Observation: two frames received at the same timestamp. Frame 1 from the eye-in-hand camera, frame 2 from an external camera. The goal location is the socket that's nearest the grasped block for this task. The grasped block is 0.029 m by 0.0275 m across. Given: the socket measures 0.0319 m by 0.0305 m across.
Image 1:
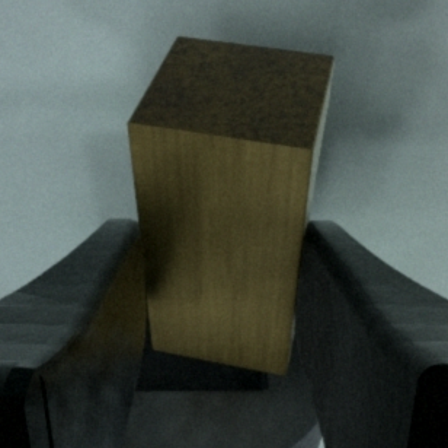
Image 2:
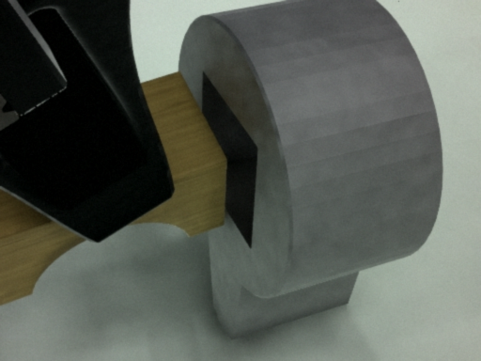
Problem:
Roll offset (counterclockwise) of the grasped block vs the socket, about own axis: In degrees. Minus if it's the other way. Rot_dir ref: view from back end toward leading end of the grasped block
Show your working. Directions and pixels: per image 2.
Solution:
Across its leading end, its midline runs from (180, 106) to (226, 195)
Matched to the socket, that would run from (181, 116) to (226, 185)
So it's rolled about 14° clockwise
Final answer: -14
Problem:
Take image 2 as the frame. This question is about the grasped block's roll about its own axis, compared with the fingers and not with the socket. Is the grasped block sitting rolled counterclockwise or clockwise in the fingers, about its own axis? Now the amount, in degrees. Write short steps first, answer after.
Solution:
Across its leading end, its midline runs from (180, 106) to (226, 195)
Square in the fingers, that would run from (181, 116) to (226, 185)
So it's rolled about 14° clockwise
Final answer: Clockwise, 14°
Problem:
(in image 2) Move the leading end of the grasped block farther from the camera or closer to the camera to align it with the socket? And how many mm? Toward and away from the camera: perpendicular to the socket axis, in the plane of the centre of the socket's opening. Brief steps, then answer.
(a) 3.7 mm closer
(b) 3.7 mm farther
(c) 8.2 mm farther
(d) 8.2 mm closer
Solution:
Image 2: leading end at (202, 149), socket at (226, 159)
Image 1: leading end at (232, 312), socket at (194, 328)
Let g be the gap along the axis, d the offset away from image 2's camera, and s the offset downward in image 2
s ≈ -3.7 mm
In image 2 it looks 5.1 mm out along the axis: 0.95 g + 0.32 d = 5.1
In image 1 it looks 8.7 mm across the axis (right is positive): 0.79 d - 0.61 s = 8.7
Solving: g = 2.6 mm, d = 8.2 mm
Final answer: d
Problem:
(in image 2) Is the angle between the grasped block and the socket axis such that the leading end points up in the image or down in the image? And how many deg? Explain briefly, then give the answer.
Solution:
Leading end at (202, 149)
30 mm back along its center line: (84, 188)
If it were straight, that would be at (82, 177)
The difference has a component of 11.5 px down in the image
At about 4.29 px/mm, that's 11.5 / 4.29 = 2.7 mm
Its back end leans asin(2.7 / 30) = 5° that way, so its leading end points up in the image
Final answer: Up, 5°
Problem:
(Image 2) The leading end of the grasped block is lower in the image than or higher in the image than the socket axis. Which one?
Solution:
Higher
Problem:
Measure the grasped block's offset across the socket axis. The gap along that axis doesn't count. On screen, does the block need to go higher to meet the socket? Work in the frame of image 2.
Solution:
No
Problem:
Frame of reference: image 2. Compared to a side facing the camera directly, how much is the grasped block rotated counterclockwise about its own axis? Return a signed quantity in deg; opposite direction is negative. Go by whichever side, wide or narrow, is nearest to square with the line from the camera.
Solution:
34
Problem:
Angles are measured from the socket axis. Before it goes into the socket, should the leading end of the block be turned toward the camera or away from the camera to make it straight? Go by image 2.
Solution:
away
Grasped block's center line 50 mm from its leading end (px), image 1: (236, 128)
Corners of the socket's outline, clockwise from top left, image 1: (127, 272), (262, 272), (269, 390), (116, 391)
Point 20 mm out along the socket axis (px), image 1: (192, 276)
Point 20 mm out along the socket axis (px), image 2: (146, 179)
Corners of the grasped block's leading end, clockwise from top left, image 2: (179, 69), (227, 160), (225, 225), (181, 139)
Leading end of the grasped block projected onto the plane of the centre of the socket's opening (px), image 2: (212, 146)
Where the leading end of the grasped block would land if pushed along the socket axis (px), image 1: (232, 318)
